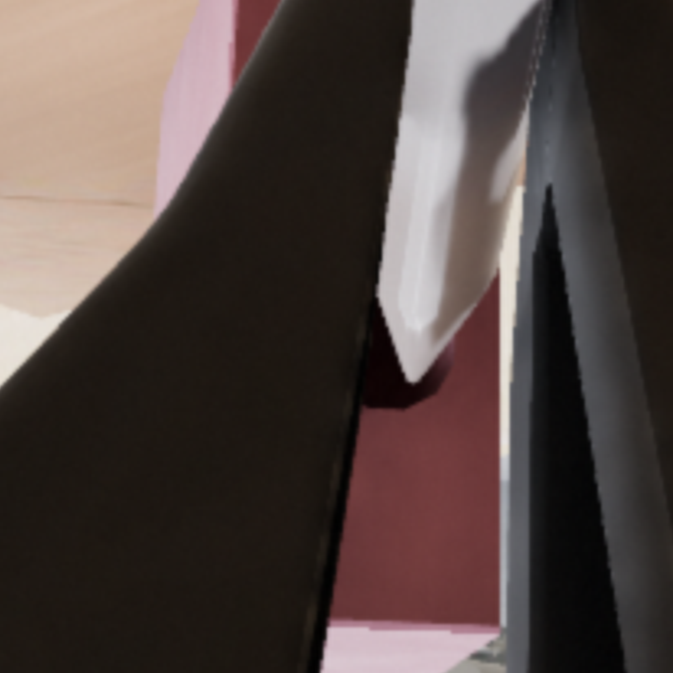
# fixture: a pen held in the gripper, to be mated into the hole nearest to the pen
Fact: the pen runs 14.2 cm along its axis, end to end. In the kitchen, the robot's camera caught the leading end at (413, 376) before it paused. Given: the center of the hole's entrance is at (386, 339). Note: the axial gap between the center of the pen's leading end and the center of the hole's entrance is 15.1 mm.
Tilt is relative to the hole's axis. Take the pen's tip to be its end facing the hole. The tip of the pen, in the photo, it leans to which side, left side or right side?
right
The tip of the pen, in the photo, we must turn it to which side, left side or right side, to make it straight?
left
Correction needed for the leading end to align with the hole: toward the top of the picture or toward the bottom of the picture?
up
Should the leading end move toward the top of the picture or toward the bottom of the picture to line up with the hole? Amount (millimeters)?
up, 7 mm
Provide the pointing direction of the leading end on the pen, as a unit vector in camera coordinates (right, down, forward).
[-0.13, 0.62, 0.77]
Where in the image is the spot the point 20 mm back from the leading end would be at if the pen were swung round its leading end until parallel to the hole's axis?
(493, 282)
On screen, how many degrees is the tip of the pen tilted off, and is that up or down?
10°, down
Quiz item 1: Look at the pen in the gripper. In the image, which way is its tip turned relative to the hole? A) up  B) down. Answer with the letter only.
B
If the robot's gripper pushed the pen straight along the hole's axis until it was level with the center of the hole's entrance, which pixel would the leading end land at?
(363, 434)
